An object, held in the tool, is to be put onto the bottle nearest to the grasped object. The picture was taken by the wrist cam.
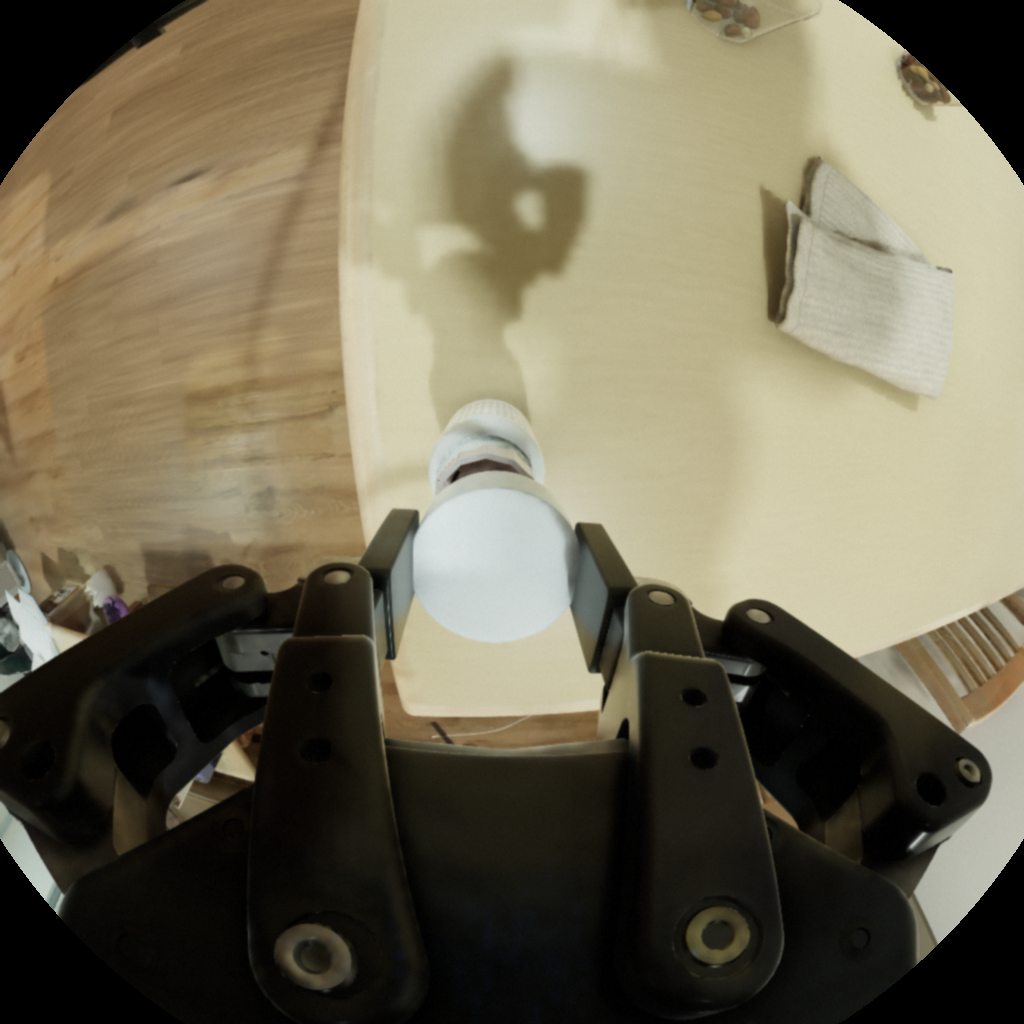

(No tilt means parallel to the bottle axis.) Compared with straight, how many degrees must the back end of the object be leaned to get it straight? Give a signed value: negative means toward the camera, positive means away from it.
+4°
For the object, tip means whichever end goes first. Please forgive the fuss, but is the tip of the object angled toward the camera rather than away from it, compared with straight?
No
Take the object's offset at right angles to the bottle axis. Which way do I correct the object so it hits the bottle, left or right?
left
